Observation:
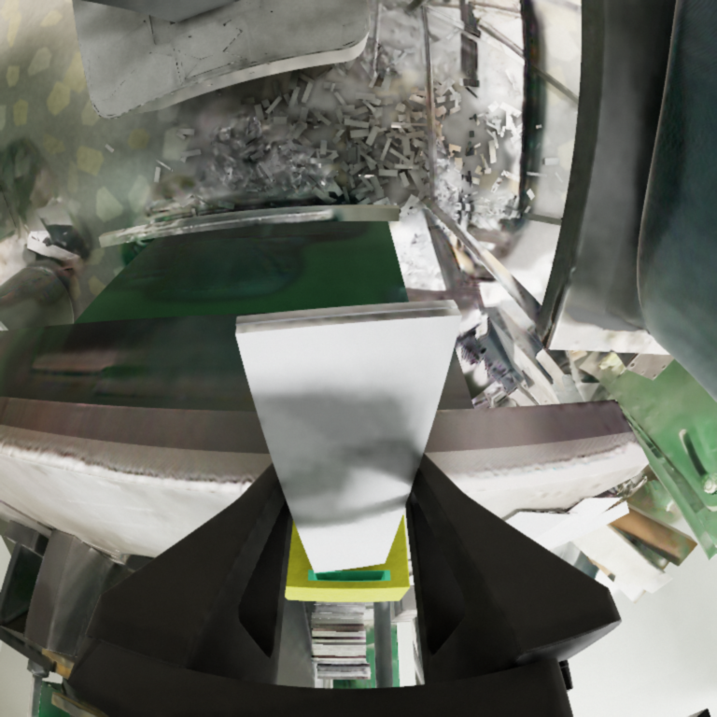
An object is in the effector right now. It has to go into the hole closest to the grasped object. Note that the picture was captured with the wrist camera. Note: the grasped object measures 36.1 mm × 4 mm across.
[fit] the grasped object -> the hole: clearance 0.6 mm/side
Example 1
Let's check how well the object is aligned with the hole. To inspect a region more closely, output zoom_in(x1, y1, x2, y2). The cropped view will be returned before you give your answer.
zoom_in(260, 420, 460, 620)
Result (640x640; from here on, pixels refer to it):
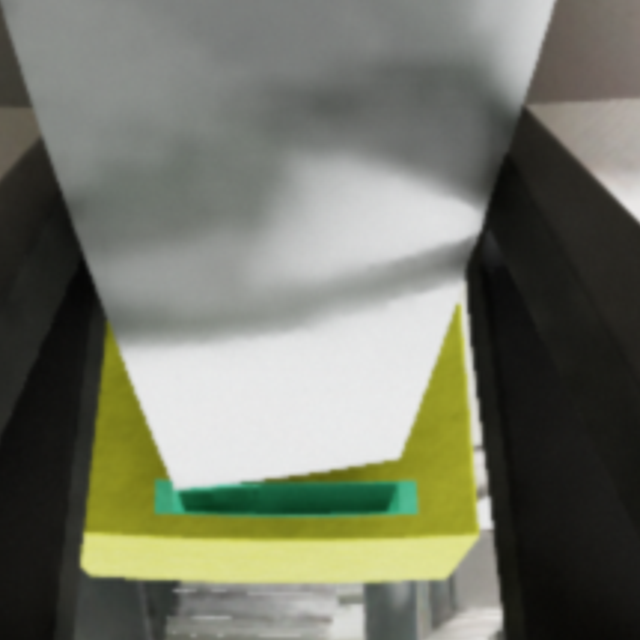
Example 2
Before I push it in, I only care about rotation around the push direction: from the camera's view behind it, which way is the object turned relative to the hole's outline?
Counterclockwise
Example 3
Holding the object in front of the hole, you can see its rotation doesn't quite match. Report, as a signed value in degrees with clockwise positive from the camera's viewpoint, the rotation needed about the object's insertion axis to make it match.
+9 degrees
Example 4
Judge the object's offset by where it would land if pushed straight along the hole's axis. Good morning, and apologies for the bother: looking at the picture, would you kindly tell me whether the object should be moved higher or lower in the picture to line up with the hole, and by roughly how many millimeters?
Lower, by 4 mm
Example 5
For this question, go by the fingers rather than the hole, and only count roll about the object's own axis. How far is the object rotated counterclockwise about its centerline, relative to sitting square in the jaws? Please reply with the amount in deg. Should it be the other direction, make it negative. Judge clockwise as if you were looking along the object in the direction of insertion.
+9
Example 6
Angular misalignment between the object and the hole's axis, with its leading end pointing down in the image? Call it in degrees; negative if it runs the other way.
-1
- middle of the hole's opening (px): [286, 499]
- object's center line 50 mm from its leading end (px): [286, 369]
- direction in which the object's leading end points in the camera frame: [-0.02, 0.73, 0.68]
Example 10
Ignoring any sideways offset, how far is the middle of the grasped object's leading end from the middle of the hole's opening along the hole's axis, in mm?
Unclear when looking along the axis: probably 0 to 20 mm. A look from the side would help.
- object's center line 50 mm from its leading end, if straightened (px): [284, 360]
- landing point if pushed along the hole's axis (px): [285, 478]
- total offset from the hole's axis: 4 mm
